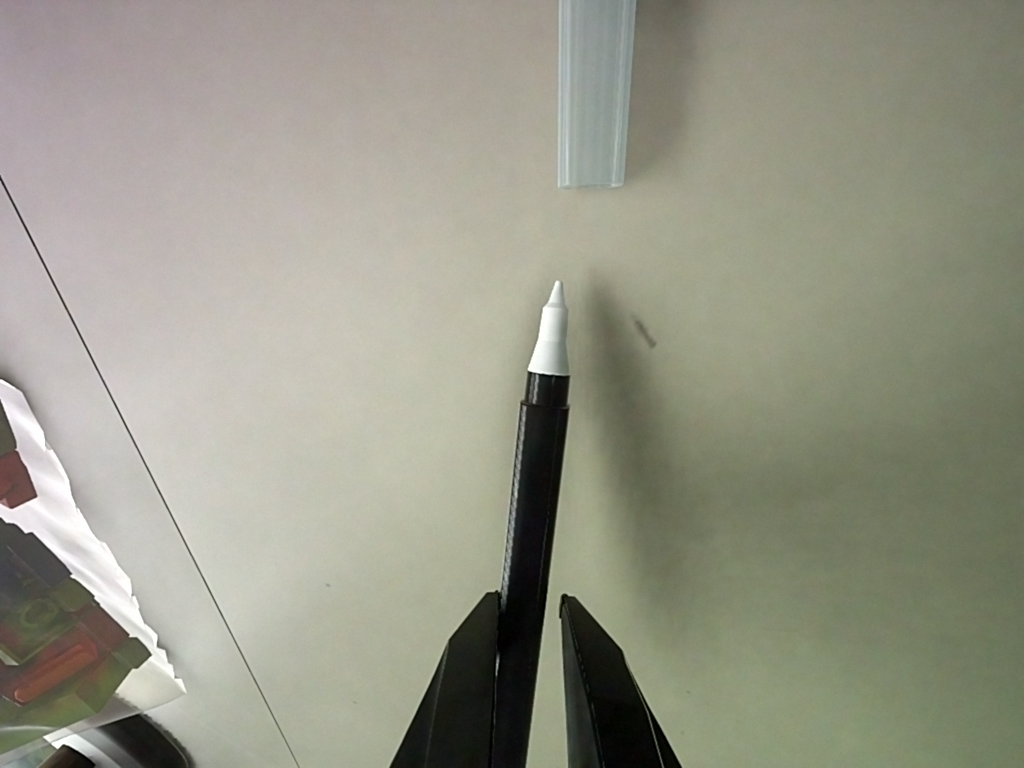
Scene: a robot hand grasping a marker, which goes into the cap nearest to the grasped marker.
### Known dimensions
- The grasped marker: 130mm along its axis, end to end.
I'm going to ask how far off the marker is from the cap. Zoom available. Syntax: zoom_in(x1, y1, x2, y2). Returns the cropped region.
zoom_in(380, 130, 690, 440)
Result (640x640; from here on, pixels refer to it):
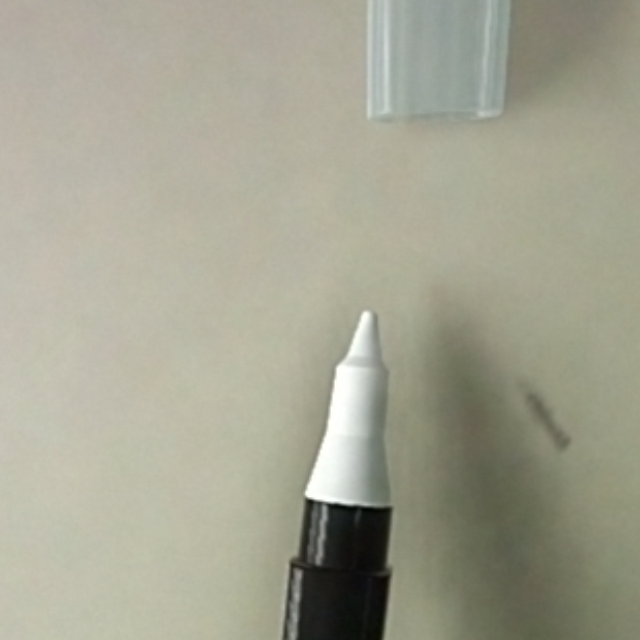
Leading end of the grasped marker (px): (370, 308)
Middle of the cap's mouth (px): (435, 117)
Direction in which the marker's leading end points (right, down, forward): [0.10, -0.99, -0.14]
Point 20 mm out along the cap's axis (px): (426, 366)
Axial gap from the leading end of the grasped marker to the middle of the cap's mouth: 14.8 mm
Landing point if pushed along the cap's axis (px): (371, 122)

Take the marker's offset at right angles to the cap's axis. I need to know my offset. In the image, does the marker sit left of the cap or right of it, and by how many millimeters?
Left of it, 5.1 mm

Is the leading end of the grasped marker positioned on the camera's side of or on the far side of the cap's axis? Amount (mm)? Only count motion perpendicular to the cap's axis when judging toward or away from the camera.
Far side, 0.2 mm

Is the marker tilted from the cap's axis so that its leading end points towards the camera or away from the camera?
Away

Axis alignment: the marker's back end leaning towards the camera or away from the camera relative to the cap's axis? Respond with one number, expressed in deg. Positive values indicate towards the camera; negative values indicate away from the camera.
+17
